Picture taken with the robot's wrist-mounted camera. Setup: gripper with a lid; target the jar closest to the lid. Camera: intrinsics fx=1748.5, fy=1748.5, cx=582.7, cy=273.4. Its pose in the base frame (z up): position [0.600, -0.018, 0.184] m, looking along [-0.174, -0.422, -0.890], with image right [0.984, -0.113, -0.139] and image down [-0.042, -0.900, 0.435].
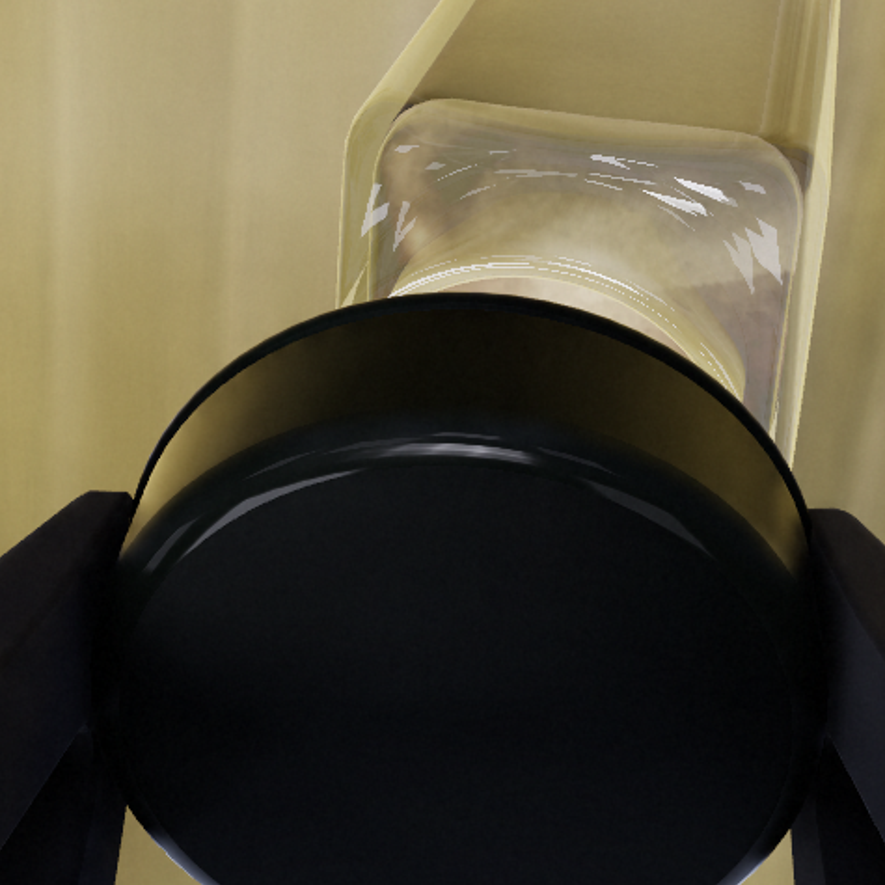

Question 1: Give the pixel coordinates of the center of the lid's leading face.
(473, 584)
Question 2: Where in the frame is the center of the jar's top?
(530, 466)
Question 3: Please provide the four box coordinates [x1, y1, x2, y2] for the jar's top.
[295, 250, 770, 658]
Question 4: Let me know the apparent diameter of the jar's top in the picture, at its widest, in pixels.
481
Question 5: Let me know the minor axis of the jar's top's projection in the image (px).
402
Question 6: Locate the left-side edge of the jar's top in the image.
(300, 392)
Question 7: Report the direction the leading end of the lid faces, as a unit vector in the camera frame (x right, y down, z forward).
[0.02, -0.49, 0.87]
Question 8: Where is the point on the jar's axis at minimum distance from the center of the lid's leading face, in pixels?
(467, 668)
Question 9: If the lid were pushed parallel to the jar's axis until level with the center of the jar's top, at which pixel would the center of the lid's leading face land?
(537, 391)
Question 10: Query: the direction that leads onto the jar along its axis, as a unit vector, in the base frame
[0.00, 0.00, -1.00]
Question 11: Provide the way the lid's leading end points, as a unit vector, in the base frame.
[-0.11, 0.07, -0.99]
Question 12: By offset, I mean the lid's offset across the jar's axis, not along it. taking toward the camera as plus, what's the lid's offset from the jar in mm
+6.7 mm
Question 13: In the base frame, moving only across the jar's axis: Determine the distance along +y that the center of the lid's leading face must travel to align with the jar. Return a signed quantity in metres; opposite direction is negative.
-0.0066
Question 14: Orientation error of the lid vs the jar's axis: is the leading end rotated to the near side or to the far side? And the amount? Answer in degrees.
1° to the near side
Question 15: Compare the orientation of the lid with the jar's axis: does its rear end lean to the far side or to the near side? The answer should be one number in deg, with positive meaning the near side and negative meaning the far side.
-1
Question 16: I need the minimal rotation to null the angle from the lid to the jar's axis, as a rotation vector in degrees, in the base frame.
[-4, -6, 0]
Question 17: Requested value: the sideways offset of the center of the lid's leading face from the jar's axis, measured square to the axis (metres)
0.0068
